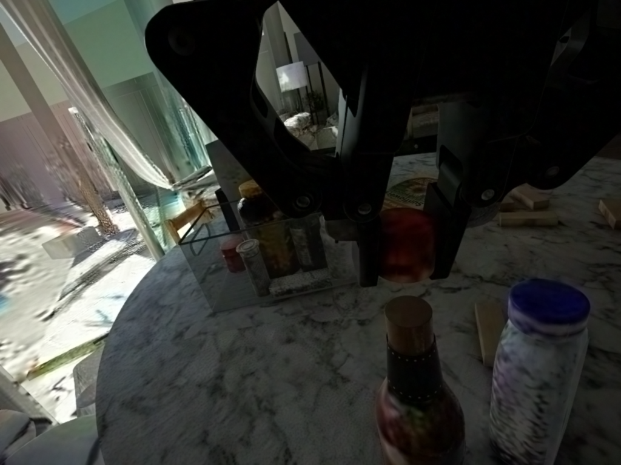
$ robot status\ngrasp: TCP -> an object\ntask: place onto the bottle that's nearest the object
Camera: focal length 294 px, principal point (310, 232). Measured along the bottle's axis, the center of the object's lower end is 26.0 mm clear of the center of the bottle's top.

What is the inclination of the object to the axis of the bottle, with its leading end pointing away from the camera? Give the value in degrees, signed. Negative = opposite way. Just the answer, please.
2
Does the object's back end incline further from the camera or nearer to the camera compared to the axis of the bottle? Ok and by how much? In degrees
nearer, 2 deg
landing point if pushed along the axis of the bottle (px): (406, 310)
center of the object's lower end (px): (401, 264)
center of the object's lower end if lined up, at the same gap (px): (403, 263)
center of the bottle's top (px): (407, 310)
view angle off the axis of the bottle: 47 deg
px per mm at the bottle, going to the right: 2.3
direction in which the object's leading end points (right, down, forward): [0.12, 0.87, 0.49]
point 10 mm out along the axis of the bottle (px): (406, 293)
